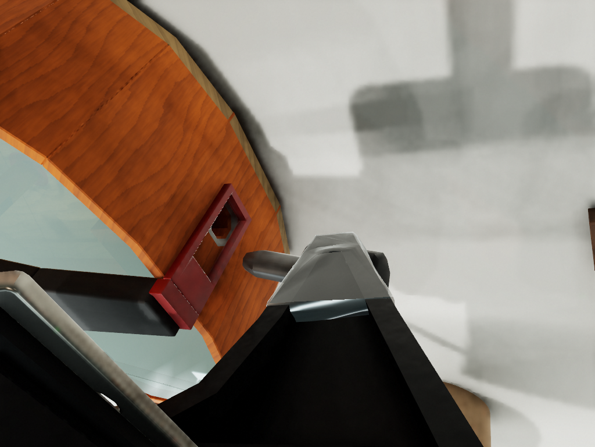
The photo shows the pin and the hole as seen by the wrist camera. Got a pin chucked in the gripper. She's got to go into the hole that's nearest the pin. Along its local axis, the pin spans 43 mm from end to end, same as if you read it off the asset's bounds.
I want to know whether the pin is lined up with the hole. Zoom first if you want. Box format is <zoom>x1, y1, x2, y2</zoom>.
<zoom>130, 140, 360, 370</zoom>
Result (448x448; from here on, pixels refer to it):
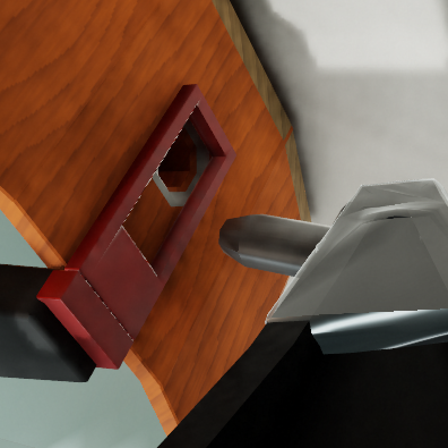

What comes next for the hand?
Tilt the pin's rear end 9° toward the top of the picture, pivoting on its leading end. Shift the pin 0.72 cm toward the top of the picture and 0.65 cm to the near side. Then guide it straight in.
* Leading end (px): (227, 235)
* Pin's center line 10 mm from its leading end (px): (281, 245)
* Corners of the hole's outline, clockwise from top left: (195, 111), (222, 157), (158, 272), (125, 226)
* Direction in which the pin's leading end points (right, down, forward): [-0.87, -0.12, 0.48]
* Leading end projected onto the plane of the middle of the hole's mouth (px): (202, 235)
